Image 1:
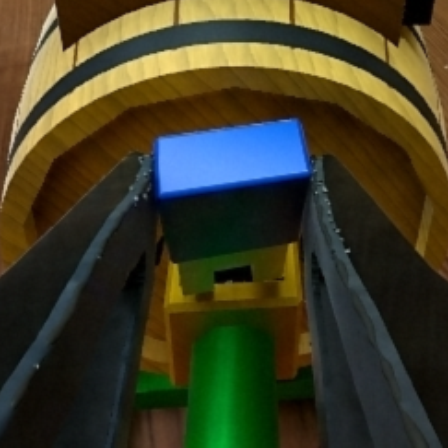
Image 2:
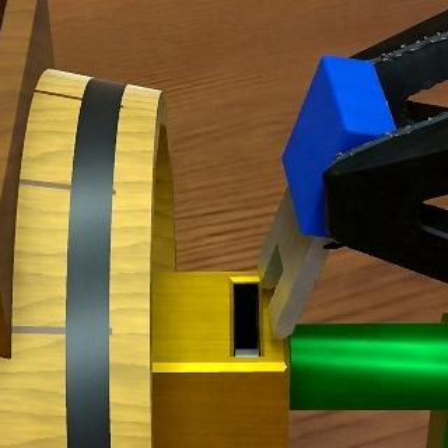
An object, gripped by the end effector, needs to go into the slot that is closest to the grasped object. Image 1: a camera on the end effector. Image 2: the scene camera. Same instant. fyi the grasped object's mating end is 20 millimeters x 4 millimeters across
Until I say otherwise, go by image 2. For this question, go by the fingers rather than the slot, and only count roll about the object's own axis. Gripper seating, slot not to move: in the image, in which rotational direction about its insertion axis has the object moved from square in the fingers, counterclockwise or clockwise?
Counterclockwise
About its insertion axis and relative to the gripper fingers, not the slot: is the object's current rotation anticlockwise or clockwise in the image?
anticlockwise
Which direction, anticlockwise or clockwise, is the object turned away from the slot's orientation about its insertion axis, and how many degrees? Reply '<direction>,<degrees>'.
anticlockwise,7
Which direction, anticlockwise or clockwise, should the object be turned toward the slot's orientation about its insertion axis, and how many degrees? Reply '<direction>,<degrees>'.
clockwise,7
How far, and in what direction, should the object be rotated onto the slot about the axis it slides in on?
7 degrees clockwise
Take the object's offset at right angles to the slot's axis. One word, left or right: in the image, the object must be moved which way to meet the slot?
left
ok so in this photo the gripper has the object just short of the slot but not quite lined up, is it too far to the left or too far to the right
too far to the right
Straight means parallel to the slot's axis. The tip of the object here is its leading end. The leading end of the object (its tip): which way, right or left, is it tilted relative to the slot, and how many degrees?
Left, 17°
